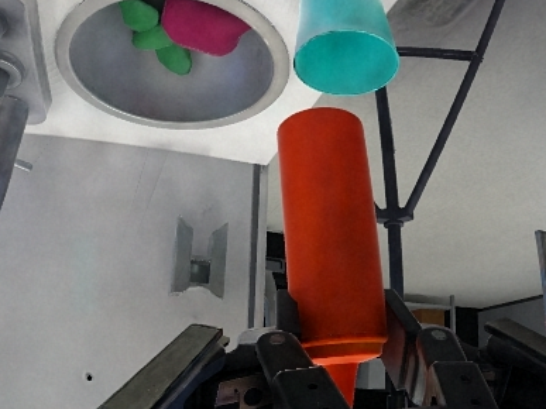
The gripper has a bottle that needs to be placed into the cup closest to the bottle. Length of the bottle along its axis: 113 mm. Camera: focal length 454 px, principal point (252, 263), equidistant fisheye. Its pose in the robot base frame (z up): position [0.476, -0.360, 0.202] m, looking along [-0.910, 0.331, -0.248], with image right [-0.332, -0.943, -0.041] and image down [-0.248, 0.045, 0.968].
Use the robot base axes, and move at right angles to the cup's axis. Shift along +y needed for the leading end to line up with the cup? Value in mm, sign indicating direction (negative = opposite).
-12.5

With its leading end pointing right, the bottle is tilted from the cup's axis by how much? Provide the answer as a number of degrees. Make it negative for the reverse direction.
-4.4

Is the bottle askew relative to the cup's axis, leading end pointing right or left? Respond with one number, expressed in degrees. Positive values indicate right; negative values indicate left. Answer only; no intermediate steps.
-4.4

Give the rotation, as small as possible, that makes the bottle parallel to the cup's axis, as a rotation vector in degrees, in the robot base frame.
[-4, 0, 0]

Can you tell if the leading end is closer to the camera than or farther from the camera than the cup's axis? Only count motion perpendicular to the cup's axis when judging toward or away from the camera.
Closer

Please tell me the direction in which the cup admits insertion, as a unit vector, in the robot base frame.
[0.00, 0.00, -1.00]

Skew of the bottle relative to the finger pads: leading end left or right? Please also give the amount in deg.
2.1° left

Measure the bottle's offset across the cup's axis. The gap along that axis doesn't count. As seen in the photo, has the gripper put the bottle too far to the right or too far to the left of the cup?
It has put it too far to the left.

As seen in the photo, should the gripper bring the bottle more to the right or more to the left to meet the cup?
It should bring it more to the right.

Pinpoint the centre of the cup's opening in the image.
(346, 65)

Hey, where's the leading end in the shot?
(319, 129)

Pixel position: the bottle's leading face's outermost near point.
(317, 105)

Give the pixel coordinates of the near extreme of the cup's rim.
(345, 31)

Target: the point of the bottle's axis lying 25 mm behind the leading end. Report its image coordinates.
(325, 184)

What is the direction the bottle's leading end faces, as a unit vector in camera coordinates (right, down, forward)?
[-0.03, -0.96, 0.27]

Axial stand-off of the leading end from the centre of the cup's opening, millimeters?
35.9 mm

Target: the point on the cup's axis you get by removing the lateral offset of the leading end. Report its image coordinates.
(351, 132)

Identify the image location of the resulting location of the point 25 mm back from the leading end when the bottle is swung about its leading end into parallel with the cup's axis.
(320, 184)

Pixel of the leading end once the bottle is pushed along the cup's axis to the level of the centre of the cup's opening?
(317, 63)
